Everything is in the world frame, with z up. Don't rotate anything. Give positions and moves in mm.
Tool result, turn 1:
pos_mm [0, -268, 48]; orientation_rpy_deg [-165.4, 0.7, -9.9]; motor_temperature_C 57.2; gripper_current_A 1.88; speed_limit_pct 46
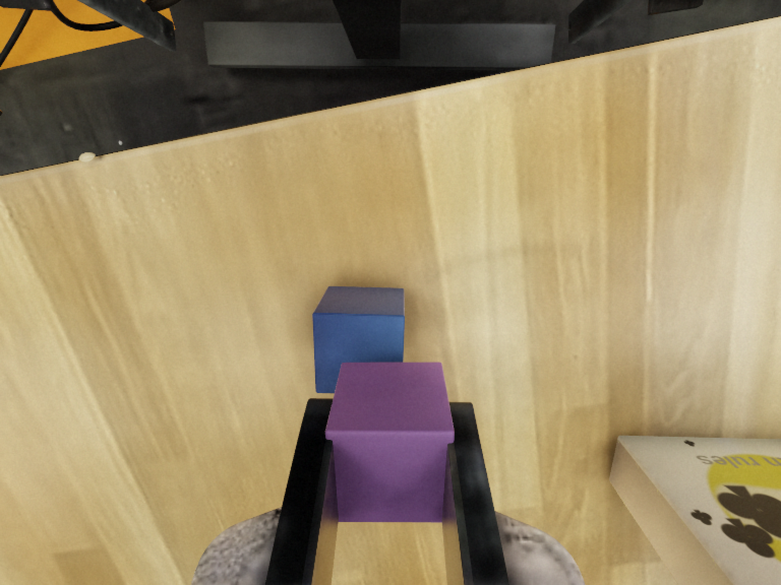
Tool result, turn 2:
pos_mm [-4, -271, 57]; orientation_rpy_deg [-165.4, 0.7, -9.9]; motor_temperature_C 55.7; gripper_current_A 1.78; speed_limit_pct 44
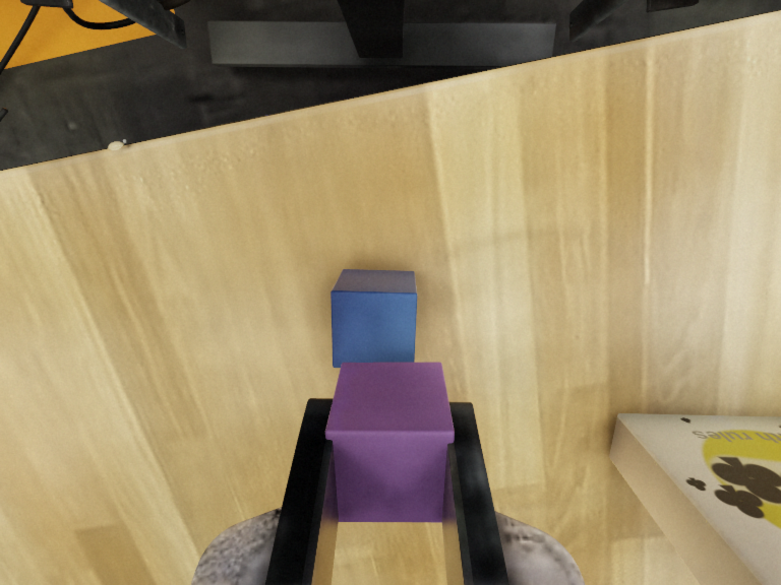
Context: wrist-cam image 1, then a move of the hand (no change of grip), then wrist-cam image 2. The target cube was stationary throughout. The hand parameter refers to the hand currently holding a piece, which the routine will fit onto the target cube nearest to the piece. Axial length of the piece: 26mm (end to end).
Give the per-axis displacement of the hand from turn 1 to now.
[-4, -3, 9]
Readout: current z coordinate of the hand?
57 mm
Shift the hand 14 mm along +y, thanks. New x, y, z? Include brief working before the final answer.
Now at [-4, -271, 57]
Move by [0, 14, 0]
x: -4 + 0 = -4
y: -271 + 14 = -257
z: 57 + 0 = 57
Answer: [-4, -257, 57]
